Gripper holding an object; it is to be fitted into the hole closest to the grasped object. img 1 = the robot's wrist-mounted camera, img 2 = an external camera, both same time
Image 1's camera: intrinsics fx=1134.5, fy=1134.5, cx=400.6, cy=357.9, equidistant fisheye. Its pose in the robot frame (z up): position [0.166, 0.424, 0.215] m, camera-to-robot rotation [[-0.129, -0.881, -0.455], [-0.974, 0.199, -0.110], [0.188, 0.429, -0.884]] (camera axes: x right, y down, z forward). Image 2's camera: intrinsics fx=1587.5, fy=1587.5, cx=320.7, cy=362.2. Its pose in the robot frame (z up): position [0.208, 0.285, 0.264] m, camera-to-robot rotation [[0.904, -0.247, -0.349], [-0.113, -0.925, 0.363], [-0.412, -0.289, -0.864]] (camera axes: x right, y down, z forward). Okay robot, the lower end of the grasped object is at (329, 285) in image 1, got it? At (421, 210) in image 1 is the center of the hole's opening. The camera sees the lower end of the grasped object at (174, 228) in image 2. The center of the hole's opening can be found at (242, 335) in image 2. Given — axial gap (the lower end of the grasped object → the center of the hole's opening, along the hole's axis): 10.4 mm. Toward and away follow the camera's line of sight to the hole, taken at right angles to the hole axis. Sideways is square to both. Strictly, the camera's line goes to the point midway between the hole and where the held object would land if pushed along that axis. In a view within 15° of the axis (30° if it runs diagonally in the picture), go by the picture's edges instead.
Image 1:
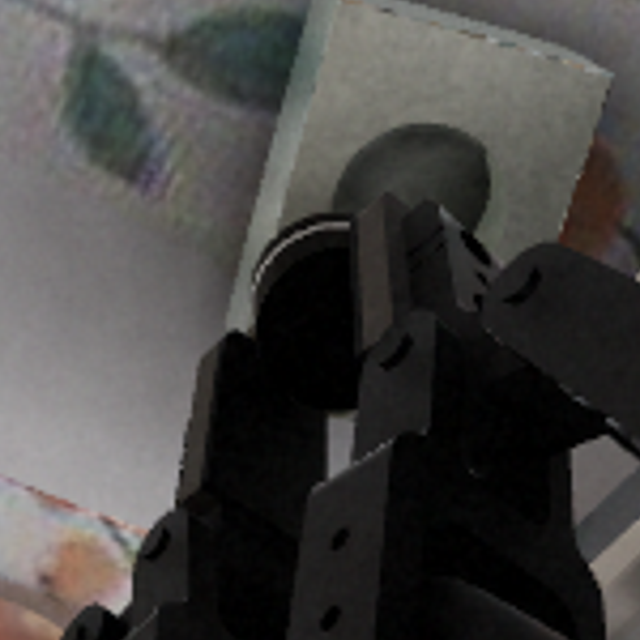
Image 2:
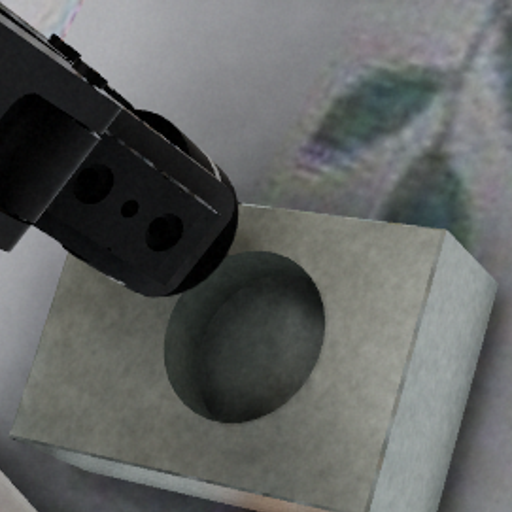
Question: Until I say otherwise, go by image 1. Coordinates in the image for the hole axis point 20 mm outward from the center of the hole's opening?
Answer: (446, 249)
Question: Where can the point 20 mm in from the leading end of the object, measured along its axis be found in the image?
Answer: (346, 332)
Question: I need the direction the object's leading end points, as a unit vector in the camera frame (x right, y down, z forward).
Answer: [-0.19, -0.42, 0.89]
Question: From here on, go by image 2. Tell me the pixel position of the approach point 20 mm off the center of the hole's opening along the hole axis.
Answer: (188, 299)
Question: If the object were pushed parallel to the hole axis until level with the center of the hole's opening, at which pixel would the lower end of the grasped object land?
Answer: (202, 249)
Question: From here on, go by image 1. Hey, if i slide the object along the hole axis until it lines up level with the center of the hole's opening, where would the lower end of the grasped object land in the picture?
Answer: (321, 263)
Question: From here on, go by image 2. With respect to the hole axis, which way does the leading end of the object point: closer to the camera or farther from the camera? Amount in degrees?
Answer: Farther, 1 deg
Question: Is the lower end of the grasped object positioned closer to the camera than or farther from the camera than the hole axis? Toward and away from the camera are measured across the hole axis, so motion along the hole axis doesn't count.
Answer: Farther
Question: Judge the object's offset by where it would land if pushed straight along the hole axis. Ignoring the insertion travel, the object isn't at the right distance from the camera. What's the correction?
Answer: Bring it closer to the camera.
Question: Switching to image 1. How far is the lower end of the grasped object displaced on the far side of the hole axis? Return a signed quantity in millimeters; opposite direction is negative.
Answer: 1
